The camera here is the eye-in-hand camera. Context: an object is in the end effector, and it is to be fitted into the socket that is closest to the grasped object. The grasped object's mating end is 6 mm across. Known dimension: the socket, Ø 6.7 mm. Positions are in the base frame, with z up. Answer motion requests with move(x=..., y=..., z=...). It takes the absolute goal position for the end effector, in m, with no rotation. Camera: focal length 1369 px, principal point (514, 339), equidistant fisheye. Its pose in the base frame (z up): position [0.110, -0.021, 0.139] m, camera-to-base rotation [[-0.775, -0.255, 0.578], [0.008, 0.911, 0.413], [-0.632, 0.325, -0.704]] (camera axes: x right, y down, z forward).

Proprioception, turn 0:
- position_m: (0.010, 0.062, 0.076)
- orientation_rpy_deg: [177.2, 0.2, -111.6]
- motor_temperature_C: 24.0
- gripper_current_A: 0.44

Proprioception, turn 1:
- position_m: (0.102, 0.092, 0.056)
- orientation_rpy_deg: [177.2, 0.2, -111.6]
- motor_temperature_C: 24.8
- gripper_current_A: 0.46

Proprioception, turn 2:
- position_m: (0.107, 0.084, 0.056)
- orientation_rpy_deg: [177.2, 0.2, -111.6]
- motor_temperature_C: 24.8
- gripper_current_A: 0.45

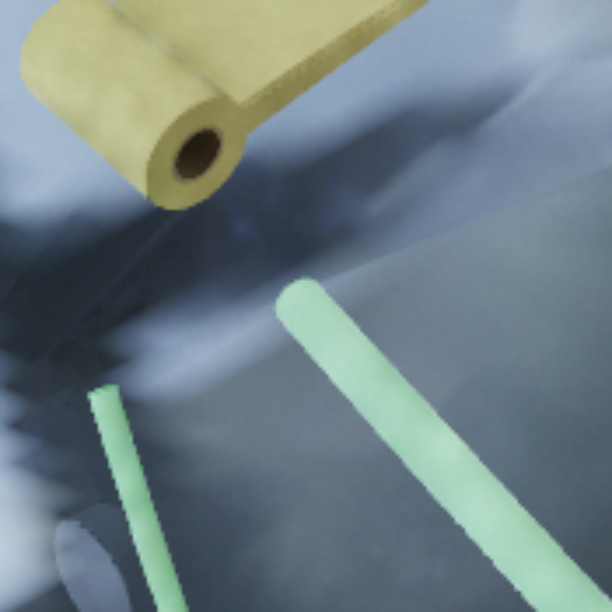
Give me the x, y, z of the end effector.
(0.107, 0.084, 0.056)
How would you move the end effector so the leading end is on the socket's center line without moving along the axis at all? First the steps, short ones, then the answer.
Now at (0.107, 0.084, 0.056)
Move by (-0.004, -0.009, 0.003)
x: 0.107 - 0.004 = 0.103
y: 0.084 - 0.009 = 0.075
z: 0.056 + 0.003 = 0.059
=> move(x=0.103, y=0.075, z=0.059)
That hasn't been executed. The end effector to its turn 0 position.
move(x=0.010, y=0.062, z=0.076)
